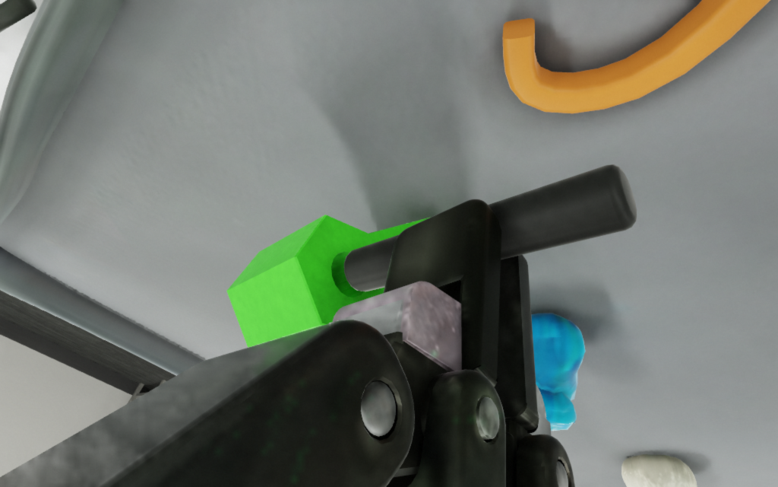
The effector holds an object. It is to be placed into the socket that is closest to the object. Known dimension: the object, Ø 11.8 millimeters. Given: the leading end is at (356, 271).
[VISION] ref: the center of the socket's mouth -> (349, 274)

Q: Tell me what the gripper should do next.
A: Tilt the object's back end 4° up in the image, pivoting on its leading end. Move the object 4.2 mm away from the camera. Then slide it straight in.
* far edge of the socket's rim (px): (364, 268)
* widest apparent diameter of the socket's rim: 48 px
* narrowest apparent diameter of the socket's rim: 33 px
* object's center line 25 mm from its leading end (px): (429, 250)
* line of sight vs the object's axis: 46°
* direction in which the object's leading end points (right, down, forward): [-0.74, 0.24, 0.63]
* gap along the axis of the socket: 6.9 mm
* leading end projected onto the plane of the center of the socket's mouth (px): (340, 278)
